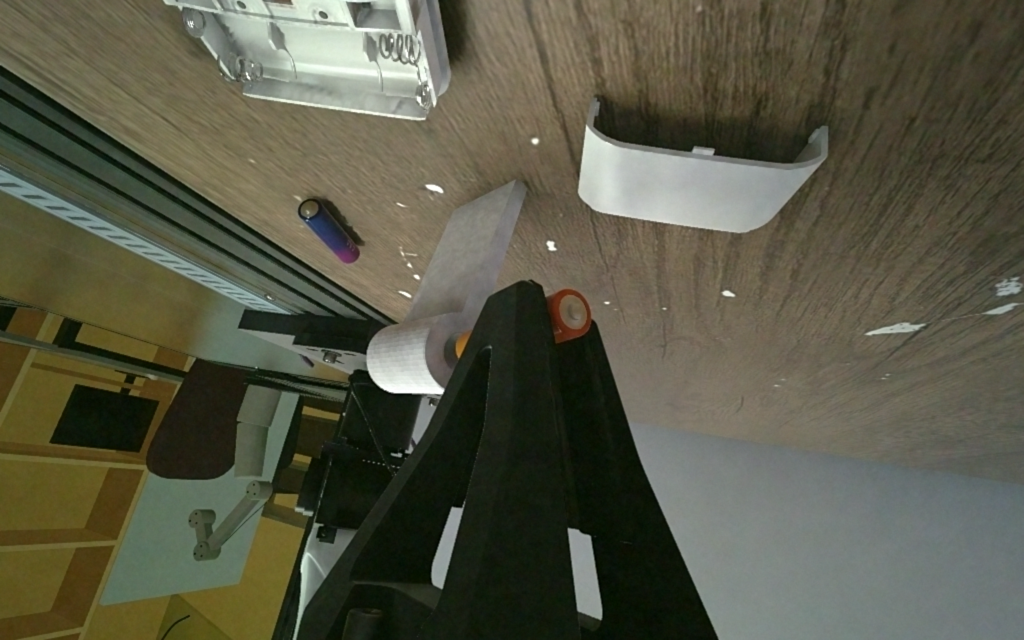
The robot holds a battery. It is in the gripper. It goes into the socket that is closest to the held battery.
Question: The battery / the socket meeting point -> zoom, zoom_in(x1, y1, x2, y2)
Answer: zoom_in(410, 300, 510, 400)
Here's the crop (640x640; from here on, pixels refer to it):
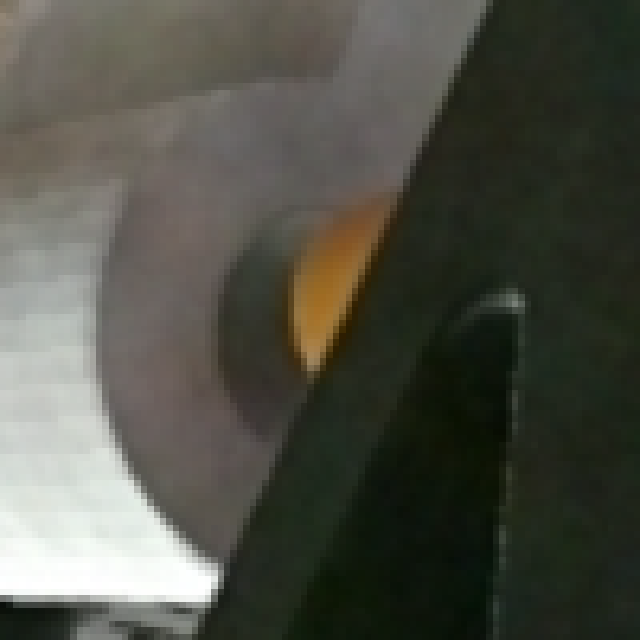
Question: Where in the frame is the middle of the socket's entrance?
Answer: (322, 337)
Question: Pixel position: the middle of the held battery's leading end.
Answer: (393, 317)
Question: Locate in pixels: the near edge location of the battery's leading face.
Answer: (287, 328)
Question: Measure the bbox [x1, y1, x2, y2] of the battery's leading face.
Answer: [285, 199, 496, 436]
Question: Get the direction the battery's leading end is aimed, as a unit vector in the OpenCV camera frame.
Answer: [-0.54, 0.22, 0.81]
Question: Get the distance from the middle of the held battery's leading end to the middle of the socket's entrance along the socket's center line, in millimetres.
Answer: 5 mm
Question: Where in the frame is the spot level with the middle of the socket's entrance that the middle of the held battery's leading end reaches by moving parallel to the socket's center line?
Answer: (327, 323)
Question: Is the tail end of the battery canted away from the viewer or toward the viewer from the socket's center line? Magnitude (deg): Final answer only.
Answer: Toward, 5°
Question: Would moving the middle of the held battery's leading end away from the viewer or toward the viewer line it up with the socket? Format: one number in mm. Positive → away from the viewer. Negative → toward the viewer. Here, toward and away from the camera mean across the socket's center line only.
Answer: 0
